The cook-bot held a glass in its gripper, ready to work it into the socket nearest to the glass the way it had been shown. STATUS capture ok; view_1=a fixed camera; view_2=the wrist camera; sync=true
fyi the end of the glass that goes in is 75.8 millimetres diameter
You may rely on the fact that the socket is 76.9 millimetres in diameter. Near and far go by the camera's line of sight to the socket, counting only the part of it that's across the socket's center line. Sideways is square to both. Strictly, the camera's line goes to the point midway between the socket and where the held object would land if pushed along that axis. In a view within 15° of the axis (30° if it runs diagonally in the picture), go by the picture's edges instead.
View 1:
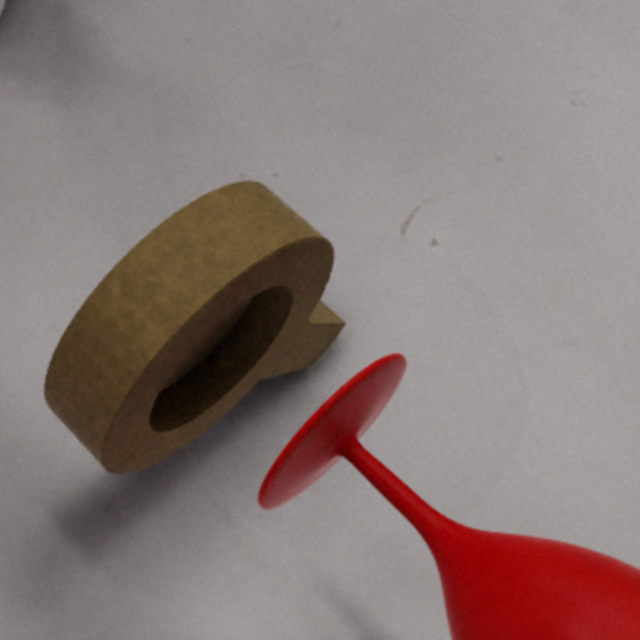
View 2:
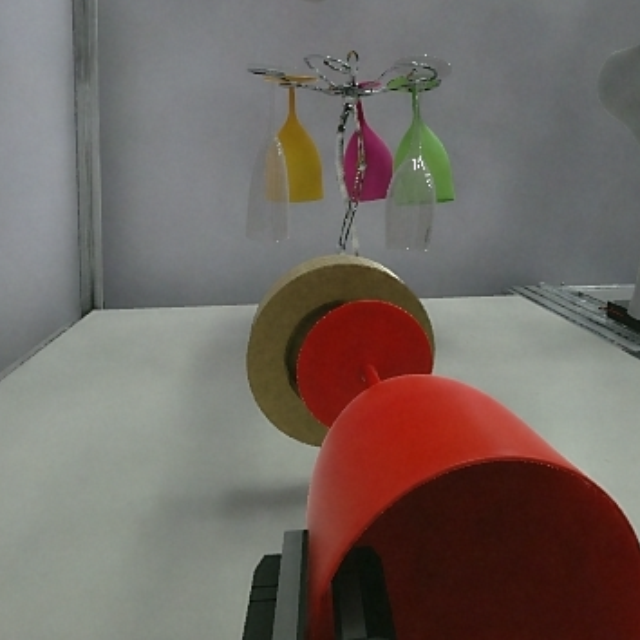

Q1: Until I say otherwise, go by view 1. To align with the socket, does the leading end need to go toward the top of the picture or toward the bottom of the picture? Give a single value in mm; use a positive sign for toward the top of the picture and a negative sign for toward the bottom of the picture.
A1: -9.3
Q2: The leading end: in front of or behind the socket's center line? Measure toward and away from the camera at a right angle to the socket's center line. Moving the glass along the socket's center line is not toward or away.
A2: in front
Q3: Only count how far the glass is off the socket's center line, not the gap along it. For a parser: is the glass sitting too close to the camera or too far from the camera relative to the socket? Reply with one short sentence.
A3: It is too close to the camera.
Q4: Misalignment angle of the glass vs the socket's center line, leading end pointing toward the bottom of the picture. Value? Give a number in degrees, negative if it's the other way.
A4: 1
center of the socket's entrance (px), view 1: x=222, y=360
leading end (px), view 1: x=330, y=430
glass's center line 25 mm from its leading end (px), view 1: x=381, y=478
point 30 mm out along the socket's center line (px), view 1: x=277, y=413
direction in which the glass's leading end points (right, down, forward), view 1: [-0.65, -0.62, 0.44]
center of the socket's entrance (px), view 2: x=344, y=357
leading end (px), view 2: x=366, y=367
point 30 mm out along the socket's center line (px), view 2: x=350, y=376
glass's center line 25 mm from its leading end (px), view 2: x=374, y=385
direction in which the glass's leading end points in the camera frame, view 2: [-0.19, -0.05, 0.98]
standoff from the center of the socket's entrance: 50.8 mm
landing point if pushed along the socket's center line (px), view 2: x=353, y=337
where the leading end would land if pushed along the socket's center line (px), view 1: x=233, y=337
